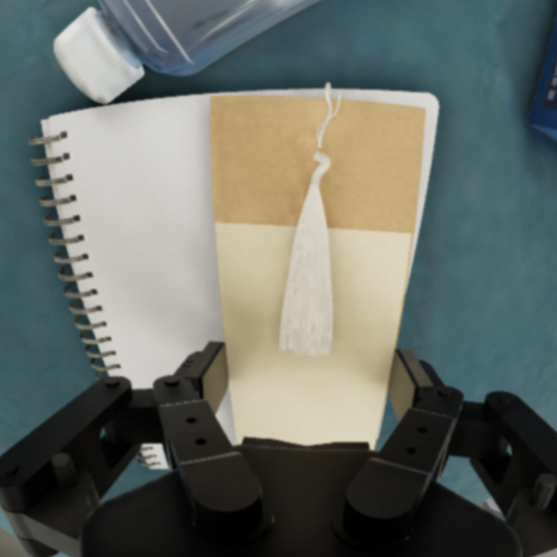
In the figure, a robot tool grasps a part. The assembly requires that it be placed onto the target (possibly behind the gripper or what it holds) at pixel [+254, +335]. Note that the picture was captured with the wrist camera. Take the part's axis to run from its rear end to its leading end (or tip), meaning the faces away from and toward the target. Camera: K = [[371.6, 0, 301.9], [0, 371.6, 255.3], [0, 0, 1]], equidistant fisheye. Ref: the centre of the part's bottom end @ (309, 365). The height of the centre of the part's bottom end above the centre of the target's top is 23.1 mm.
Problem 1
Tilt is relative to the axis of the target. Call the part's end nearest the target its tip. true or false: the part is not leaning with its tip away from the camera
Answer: false
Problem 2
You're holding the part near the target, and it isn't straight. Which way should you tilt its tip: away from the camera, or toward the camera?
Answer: toward
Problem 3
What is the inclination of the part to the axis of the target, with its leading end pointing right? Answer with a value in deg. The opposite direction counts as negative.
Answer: 11.5
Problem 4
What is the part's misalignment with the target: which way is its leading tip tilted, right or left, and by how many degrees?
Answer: Right, 11.5 degrees
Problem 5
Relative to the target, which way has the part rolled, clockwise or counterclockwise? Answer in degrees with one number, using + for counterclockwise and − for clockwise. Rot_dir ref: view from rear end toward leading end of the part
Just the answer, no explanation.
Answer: -0.6
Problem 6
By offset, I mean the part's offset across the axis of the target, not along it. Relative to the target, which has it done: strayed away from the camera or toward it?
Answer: away
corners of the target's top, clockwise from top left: (47, 107), (437, 94), (379, 449), (149, 468)
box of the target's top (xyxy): [47, 94, 437, 468]
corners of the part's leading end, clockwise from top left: (211, 88), (425, 94), (361, 499), (245, 494)
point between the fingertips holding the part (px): (309, 368)
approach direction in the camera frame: [-0.16, -0.42, 0.90]
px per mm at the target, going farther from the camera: 1.7
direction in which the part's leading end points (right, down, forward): [0.05, -0.37, 0.93]
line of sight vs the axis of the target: 37.0 degrees
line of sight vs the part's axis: 38.8 degrees
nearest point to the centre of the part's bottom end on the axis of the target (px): (257, 369)
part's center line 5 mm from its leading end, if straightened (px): (311, 373)
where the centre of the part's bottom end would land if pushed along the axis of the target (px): (300, 332)
